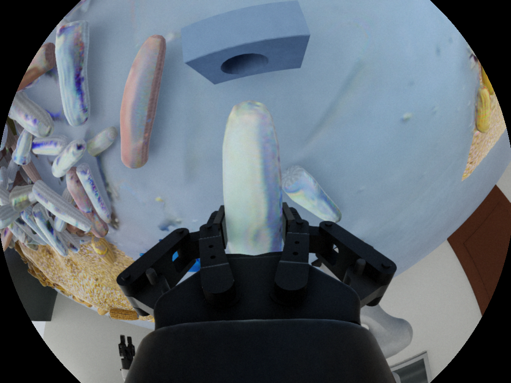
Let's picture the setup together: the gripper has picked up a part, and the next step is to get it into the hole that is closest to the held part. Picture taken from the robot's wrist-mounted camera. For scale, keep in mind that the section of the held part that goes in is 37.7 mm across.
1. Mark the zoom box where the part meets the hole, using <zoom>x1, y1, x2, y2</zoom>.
<zoom>100, 0, 390, 290</zoom>
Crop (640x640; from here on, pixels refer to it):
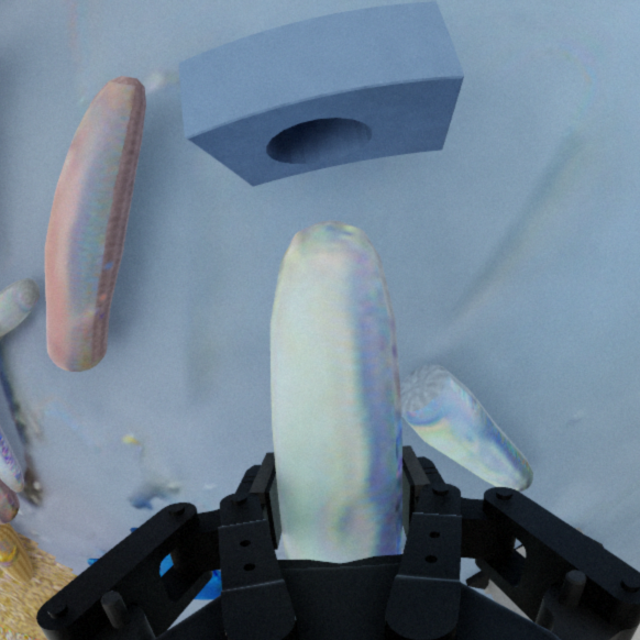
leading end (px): (329, 225)
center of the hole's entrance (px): (319, 142)
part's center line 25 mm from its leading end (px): (332, 293)
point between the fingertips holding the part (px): (340, 476)
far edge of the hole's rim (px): (322, 161)
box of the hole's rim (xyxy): [266, 118, 372, 163]
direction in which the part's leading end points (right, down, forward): [-0.05, -0.99, -0.16]
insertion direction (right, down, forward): [-0.17, -0.95, -0.27]
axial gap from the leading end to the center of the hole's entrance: 34 mm
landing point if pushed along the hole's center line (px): (313, 143)
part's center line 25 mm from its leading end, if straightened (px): (341, 293)
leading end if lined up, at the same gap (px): (335, 224)
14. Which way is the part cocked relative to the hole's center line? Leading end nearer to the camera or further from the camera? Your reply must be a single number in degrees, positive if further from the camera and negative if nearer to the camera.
6
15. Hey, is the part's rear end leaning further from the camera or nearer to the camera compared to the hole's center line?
nearer
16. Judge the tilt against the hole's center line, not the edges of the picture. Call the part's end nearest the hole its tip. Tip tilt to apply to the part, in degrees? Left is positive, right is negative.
+7°
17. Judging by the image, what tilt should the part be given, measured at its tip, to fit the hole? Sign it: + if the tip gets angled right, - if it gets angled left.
-7°
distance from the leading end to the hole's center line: 2 mm
